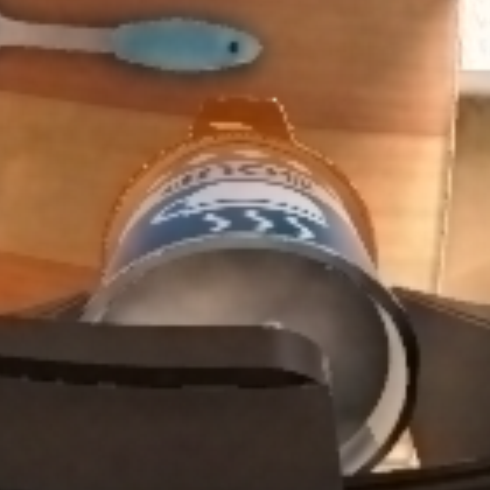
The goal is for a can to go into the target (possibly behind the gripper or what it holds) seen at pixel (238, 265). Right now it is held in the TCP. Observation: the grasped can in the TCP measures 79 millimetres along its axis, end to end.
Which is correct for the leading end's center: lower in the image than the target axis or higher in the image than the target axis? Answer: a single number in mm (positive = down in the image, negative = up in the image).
-6.2

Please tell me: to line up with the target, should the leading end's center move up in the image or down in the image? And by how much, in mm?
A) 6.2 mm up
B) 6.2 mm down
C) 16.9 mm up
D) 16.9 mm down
B

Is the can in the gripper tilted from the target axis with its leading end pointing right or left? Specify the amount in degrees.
0°

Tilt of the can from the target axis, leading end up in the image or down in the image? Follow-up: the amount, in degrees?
12° up

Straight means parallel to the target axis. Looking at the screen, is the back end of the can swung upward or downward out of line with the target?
downward

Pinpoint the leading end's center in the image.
(239, 250)

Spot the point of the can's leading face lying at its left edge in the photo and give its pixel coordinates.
(126, 248)

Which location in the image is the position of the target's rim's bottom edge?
(238, 387)

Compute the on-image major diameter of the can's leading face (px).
224

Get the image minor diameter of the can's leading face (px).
201

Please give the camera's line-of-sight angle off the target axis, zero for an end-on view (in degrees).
10

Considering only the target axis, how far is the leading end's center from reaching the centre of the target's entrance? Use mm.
Unclear when looking along the axis: roughly 0 to 15 mm. A look from the side would settle it.

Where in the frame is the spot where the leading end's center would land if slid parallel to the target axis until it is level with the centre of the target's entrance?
(239, 245)
